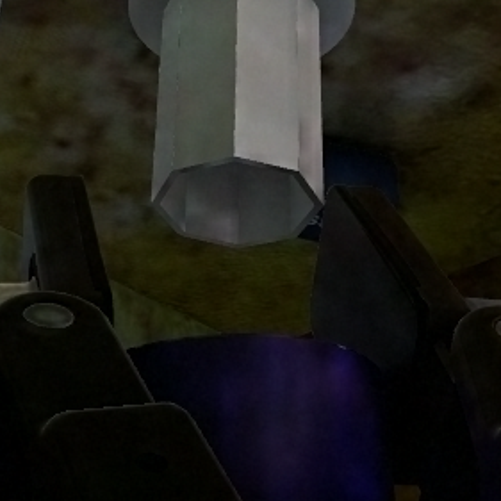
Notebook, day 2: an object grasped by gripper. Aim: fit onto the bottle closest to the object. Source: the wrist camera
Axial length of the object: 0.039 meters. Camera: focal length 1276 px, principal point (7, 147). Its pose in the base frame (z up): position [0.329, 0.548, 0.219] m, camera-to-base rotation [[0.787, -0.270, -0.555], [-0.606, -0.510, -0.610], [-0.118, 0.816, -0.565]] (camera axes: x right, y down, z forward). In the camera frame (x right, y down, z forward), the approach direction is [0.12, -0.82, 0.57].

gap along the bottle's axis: 33 mm
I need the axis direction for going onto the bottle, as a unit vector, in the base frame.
[0.00, 0.00, -1.00]
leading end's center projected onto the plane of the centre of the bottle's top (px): (232, 154)
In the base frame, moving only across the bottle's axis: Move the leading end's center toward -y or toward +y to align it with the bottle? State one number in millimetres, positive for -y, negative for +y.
11
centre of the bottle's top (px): (236, 204)
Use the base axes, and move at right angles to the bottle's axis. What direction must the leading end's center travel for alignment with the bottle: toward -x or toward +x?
-x
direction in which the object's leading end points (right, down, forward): [0.02, -0.88, 0.47]
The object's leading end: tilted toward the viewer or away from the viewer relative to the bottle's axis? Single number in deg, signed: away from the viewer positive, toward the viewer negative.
-7
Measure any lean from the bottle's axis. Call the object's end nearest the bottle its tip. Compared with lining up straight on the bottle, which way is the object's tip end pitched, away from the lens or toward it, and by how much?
Toward the lens, 7°
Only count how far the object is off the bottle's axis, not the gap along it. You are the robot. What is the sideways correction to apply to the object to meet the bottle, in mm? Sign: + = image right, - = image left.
+1 mm
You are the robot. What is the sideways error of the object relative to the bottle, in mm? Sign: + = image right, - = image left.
-1 mm
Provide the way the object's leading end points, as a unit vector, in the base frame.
[-0.01, 0.15, -0.99]
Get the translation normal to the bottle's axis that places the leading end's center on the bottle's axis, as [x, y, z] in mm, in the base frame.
[-5.5, -10.9, 0.0]
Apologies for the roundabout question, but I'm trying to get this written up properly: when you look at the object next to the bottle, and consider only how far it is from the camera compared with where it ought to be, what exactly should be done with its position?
Move it farther from the camera
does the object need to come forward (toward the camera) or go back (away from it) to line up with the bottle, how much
back, 12 mm
